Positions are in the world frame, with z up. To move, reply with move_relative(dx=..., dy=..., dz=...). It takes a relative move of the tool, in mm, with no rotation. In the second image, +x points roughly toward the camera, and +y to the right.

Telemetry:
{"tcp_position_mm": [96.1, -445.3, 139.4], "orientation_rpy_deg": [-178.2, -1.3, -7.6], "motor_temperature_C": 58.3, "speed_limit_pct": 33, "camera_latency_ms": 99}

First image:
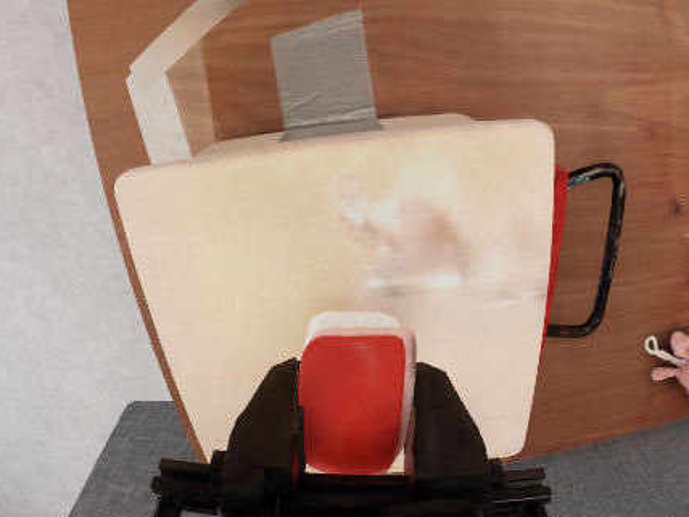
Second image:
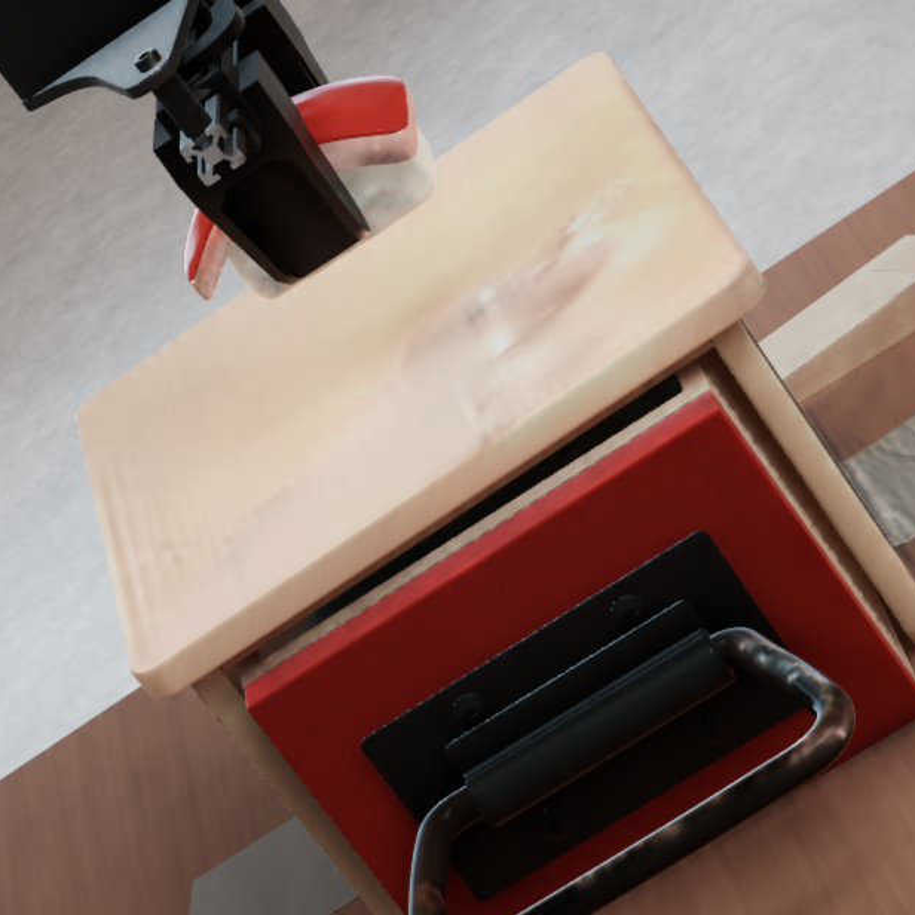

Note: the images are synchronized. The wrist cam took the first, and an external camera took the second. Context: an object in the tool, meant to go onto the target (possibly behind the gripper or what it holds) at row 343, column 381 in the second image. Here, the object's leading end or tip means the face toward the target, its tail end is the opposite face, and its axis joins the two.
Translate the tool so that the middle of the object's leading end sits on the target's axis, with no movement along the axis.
move_relative(dx=-0.4, dy=-9.1, dz=0.0)
